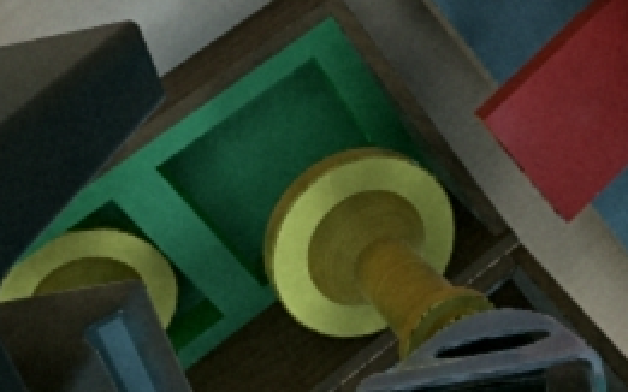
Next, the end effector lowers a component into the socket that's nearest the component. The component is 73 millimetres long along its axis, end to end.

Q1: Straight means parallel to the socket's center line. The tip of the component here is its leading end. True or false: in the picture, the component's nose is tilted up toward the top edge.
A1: False
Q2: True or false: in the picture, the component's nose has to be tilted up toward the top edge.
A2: True
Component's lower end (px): (357, 237)
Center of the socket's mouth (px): (287, 176)
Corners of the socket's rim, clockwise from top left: (153, 167), (314, 54), (402, 183), (262, 289)
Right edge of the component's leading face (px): (443, 215)
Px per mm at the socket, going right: 4.2
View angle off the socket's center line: 29°
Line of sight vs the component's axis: 32°
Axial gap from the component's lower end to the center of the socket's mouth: 33.4 mm
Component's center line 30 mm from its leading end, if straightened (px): (413, 315)
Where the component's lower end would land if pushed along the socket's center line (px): (311, 172)
